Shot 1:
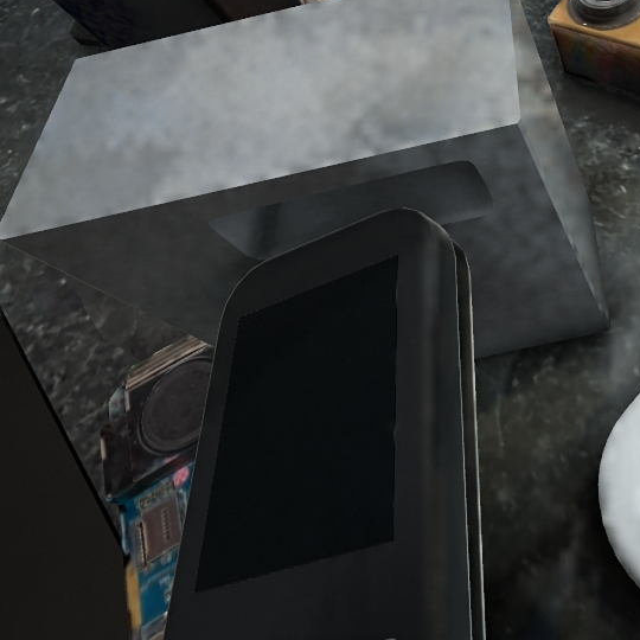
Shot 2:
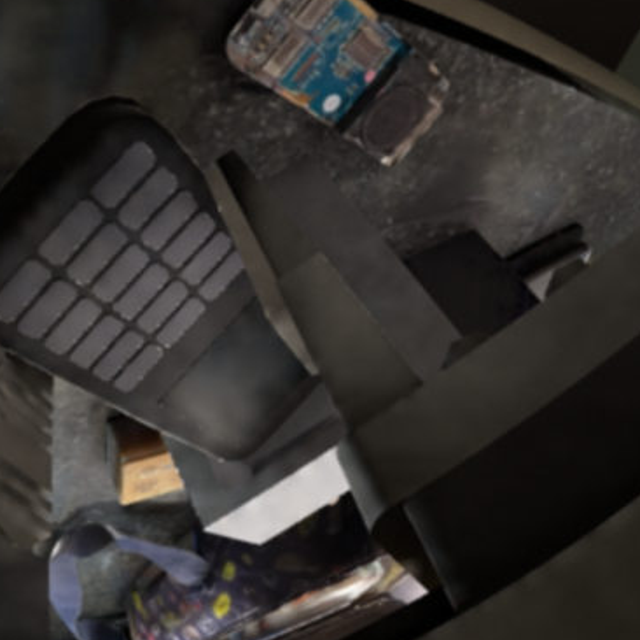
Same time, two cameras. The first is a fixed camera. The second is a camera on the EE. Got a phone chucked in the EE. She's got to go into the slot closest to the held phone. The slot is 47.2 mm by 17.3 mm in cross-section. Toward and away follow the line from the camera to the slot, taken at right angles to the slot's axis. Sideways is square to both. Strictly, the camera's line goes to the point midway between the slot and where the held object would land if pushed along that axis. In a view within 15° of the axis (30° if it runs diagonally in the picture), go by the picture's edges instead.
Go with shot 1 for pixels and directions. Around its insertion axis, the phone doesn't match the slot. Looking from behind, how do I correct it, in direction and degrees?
Clockwise by 13°

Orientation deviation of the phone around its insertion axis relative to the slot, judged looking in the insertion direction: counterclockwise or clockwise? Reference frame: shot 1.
counterclockwise

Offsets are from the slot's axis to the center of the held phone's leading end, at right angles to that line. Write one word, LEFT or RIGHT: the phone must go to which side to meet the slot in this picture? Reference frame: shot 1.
RIGHT

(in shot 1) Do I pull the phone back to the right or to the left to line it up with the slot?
right

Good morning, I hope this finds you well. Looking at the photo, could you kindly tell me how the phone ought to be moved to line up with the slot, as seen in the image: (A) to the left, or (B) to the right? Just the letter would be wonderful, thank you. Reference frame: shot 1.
B

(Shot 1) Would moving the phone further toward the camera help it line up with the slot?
Yes

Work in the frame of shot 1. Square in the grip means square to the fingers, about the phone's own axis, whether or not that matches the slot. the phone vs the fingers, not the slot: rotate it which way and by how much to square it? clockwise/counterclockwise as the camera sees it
clockwise, 16°
